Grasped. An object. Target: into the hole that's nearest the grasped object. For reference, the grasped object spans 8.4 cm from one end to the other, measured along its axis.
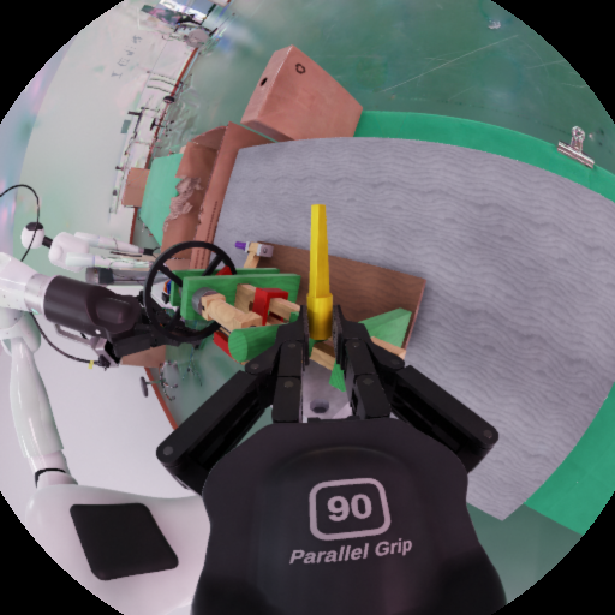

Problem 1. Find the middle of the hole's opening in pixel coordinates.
(319,405)
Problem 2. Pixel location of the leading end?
(319,334)
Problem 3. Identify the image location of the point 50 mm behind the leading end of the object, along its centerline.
(319,260)
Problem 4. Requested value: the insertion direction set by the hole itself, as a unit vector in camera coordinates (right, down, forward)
[0.03, 0.87, 0.49]
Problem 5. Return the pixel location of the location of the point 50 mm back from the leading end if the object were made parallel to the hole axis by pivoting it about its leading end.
(318,263)
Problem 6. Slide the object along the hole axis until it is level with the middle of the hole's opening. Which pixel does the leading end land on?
(319,408)
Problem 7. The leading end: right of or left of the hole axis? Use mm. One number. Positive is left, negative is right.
0
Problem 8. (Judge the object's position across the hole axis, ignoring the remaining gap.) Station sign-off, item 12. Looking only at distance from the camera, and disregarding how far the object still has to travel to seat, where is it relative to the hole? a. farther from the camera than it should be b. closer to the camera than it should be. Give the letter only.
b
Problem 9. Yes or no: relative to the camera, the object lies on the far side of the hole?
No
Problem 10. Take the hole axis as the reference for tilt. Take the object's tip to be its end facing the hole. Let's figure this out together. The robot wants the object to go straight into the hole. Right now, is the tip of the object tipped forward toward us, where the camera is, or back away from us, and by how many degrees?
Forward toward us, 11.1 degrees.
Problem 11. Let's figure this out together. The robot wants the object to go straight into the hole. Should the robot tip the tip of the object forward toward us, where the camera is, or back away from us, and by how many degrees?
Back away from us, 11.1 degrees.
